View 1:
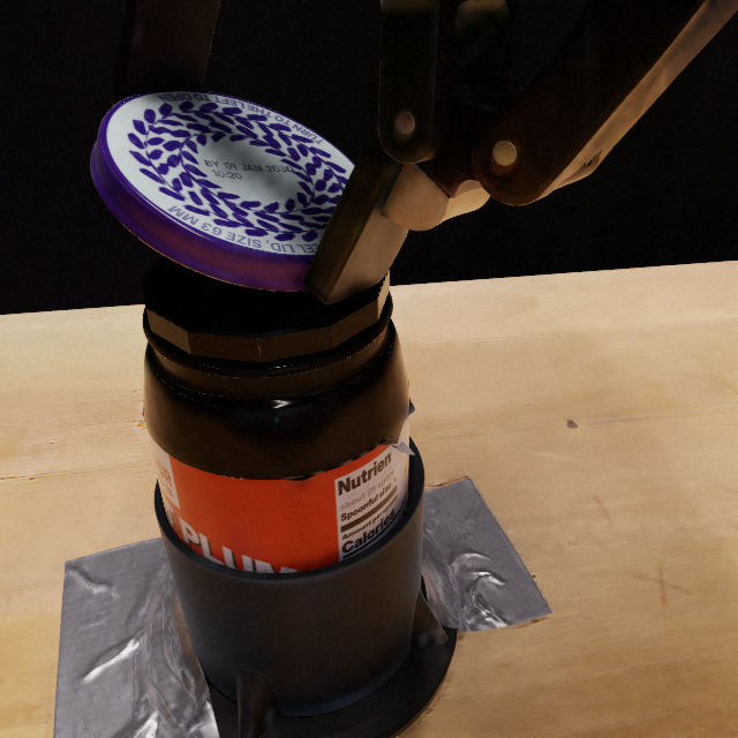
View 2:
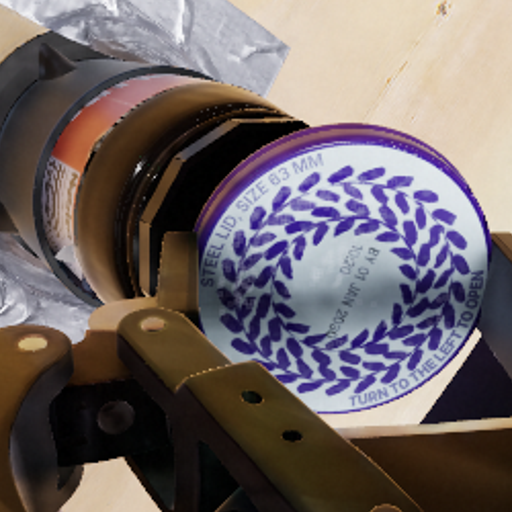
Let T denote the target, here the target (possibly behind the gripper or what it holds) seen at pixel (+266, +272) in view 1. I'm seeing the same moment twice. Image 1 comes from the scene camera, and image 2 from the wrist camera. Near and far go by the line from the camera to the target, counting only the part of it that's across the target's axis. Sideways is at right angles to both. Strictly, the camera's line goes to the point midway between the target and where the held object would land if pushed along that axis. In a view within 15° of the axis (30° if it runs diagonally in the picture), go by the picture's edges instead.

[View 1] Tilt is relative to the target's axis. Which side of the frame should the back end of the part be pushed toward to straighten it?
Left
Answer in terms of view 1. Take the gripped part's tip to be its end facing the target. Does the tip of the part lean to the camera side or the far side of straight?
It leans to the far side, by 13°.
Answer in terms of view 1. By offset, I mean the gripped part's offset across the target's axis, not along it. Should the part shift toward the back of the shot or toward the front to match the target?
Toward the front
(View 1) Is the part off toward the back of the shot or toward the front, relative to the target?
Toward the back
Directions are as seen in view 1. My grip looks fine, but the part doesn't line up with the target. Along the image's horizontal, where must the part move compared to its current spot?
To the right of it.
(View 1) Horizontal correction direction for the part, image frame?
right
